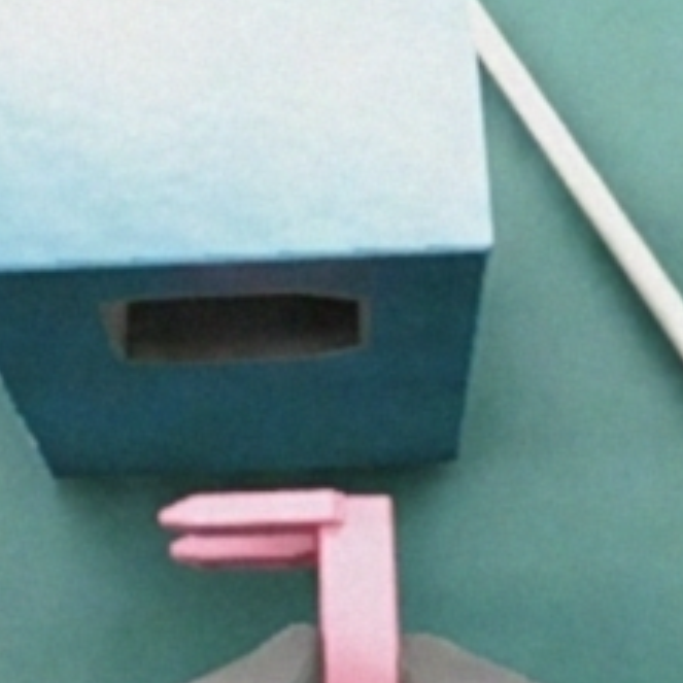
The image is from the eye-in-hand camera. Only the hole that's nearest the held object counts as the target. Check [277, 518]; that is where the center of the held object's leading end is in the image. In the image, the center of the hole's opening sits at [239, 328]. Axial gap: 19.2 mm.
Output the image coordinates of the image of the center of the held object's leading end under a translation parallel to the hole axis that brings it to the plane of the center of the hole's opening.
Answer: [274, 363]
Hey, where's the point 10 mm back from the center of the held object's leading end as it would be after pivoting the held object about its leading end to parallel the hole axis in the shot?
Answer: [280, 603]
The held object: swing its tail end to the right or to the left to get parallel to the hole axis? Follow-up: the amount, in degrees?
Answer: 0°
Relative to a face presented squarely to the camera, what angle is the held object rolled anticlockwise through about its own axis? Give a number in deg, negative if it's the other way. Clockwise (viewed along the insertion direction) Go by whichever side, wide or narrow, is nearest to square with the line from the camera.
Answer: 2
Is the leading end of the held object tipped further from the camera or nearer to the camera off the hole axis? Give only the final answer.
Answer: Further
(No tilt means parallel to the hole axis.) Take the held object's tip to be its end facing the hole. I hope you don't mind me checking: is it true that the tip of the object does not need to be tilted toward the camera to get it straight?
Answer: No
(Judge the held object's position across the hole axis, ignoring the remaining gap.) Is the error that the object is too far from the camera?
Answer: Yes
